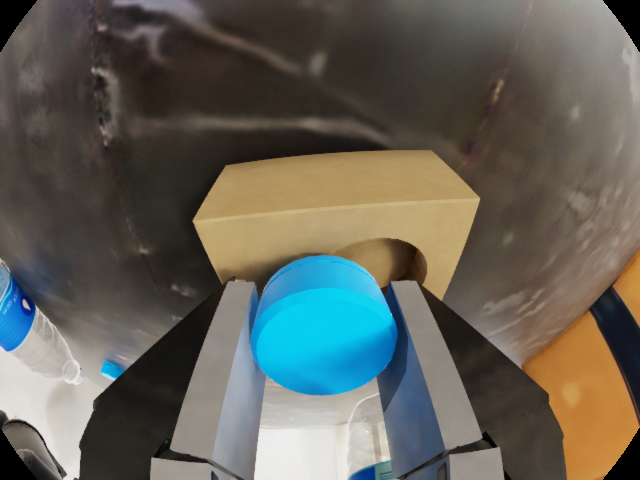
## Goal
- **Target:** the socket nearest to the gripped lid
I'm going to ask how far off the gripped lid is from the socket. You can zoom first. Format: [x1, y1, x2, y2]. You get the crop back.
[160, 140, 500, 480]
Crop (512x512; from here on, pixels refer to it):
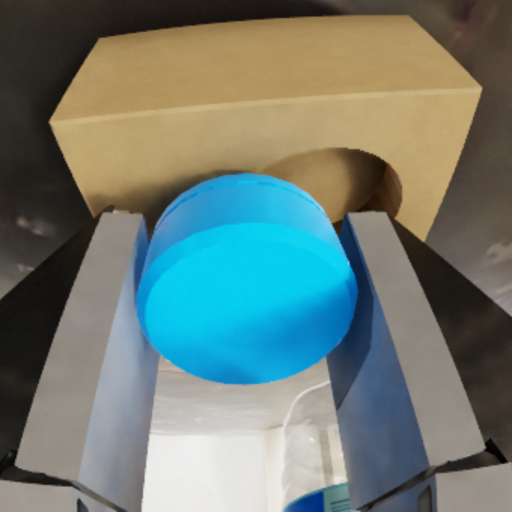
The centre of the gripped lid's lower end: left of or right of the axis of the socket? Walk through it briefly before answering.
Leading end at [243, 257], socket at [317, 216]
Gap along the axis ≈ 7.2 mm
Pushed straight in, it lands at [241, 223]
Its miss has a component of 76.6 px left
Scale that way ≈ 5.75 px/mm
Offset = 76.6 / 5.75 = 13.3 mm
Answer: Left
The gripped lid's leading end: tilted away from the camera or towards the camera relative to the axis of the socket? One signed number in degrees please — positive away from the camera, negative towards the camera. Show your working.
If it were straight, the gripped lid would be seen about 56° from end-on
It's seen about 35° from end-on
Its rear end leans 56 - 35 = 21° towards the camera, so its leading end points away from the camera
Answer: 21
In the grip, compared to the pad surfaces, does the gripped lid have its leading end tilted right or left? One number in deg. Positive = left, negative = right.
1
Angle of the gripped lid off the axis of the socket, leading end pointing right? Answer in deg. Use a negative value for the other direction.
-3
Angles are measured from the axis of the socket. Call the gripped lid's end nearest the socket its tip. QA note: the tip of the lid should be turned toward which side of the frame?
Right
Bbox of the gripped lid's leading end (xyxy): [151, 173, 334, 322]
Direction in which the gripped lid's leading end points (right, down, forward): [-0.04, -0.33, 0.94]
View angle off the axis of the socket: 52°
